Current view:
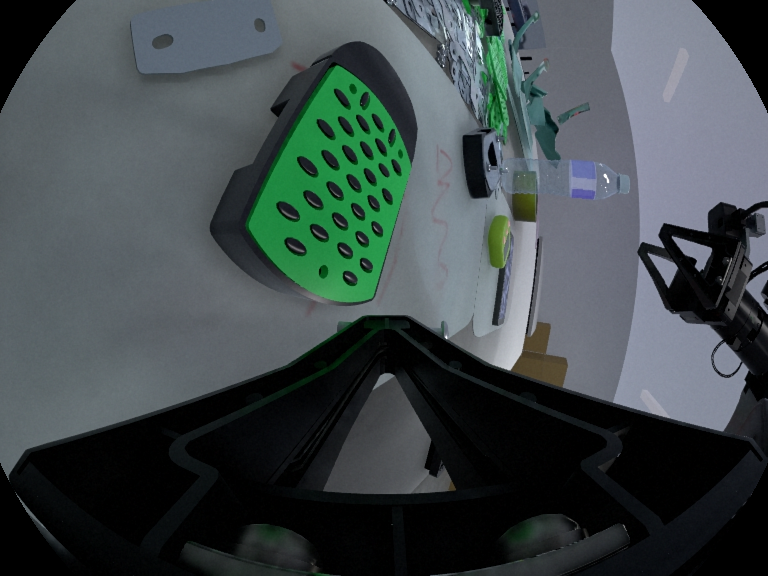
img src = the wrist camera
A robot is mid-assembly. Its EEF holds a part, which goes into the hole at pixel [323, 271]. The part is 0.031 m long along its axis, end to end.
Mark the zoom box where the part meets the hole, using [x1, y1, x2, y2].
[220, 220, 410, 410]
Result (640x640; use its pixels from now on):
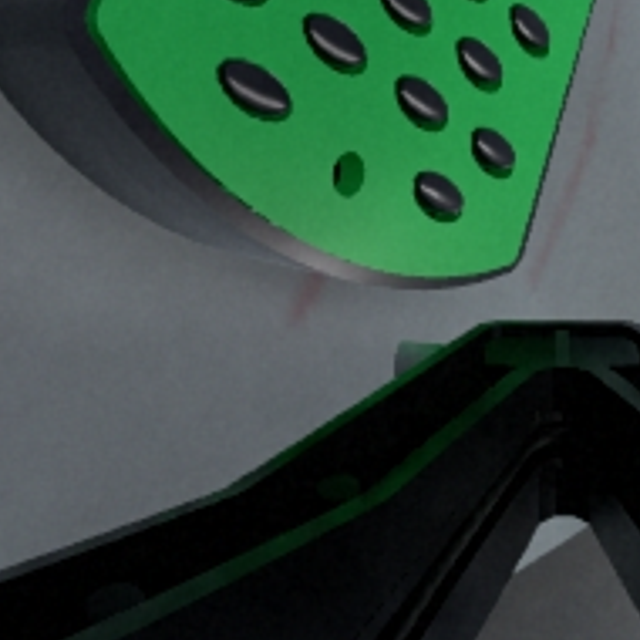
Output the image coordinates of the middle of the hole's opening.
(349, 174)
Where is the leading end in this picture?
(400, 362)
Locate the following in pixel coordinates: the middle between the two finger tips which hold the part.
(574, 374)
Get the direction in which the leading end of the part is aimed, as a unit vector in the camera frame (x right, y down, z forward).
[-0.99, -0.05, 0.13]
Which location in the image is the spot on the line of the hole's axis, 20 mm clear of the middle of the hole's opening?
(527, 197)
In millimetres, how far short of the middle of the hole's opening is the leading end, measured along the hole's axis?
10.7 mm
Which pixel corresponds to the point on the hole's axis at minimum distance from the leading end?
(437, 186)
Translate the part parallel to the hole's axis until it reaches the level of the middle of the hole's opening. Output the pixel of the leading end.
(314, 338)
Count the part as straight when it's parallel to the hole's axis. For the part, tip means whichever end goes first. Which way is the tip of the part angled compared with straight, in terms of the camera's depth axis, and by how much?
Toward the camera, 24°
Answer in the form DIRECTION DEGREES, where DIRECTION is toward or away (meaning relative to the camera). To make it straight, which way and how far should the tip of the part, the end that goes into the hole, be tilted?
away 24
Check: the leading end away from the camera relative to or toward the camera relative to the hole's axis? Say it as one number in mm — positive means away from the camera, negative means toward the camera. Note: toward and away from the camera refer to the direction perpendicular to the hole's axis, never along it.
-0.2
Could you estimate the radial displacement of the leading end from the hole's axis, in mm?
15.5
